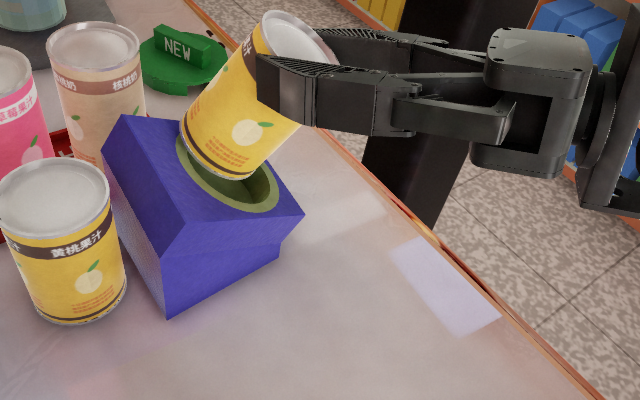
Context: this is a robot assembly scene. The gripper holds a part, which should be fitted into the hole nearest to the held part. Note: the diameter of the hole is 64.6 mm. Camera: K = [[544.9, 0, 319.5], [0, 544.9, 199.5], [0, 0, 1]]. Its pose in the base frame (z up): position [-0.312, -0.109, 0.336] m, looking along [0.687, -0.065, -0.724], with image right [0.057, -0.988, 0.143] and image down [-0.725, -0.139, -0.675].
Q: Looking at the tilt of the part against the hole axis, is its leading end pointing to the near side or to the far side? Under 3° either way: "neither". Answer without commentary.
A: far side
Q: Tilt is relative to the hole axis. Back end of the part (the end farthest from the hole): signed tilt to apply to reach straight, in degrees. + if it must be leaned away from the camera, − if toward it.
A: 9°
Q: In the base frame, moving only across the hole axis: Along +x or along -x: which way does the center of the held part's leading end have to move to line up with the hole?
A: -x
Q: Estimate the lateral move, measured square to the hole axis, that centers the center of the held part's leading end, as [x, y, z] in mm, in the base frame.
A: [-12.8, -12.4, -3.7]
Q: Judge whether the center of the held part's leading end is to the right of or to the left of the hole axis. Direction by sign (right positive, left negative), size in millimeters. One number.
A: -15.6
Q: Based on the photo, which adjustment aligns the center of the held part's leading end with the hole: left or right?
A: right
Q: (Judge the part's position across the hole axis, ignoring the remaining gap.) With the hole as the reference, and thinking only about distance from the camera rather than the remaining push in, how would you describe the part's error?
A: Further from the camera than the target
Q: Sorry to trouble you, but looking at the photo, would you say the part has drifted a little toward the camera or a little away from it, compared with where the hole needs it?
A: away
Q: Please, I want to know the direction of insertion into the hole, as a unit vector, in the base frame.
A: [-0.20, 0.46, -0.86]
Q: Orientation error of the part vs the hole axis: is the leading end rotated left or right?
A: left
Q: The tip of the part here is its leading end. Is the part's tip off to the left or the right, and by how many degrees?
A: The left, 6°
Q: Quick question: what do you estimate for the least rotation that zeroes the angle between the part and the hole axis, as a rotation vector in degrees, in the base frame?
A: [-3, 8, 5]
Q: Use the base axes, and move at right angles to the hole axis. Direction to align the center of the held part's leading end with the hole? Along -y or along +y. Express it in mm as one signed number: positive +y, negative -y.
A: -12.4
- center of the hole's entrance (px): (230, 167)
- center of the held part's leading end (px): (219, 142)
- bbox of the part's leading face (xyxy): [179, 106, 256, 180]
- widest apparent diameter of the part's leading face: 91 px
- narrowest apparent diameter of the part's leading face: 55 px
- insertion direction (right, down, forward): [-0.59, 0.66, 0.46]
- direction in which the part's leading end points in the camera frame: [-0.64, 0.52, 0.56]
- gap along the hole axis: 5.9 mm
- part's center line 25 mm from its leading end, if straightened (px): (238, 115)
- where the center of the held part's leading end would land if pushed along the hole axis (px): (215, 148)
